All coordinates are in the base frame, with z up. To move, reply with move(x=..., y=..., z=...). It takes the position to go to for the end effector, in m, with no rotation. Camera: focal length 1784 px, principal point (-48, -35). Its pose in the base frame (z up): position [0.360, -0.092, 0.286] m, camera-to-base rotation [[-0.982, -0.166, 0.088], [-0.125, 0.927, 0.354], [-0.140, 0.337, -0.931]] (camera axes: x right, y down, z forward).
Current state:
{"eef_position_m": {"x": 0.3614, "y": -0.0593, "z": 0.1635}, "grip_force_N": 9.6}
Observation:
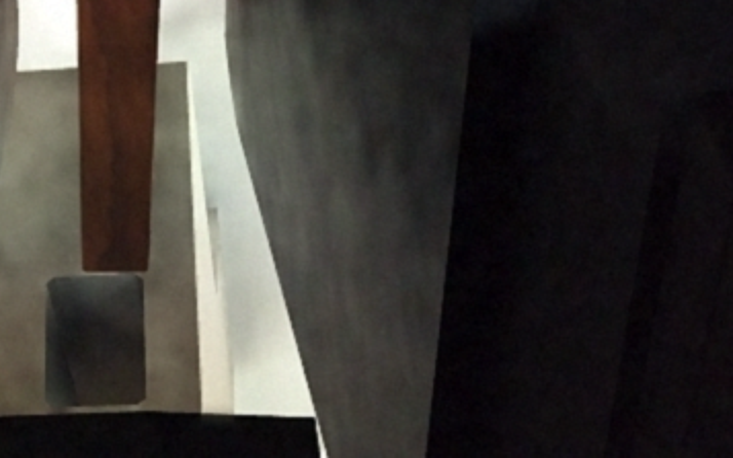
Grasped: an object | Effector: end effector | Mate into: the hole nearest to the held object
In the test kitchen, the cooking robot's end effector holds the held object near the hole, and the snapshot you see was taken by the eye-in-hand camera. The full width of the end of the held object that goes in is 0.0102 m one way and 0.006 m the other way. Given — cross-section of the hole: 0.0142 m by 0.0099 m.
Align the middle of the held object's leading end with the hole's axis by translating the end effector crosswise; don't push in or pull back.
move(x=0.3656, y=-0.0593, z=0.1619)
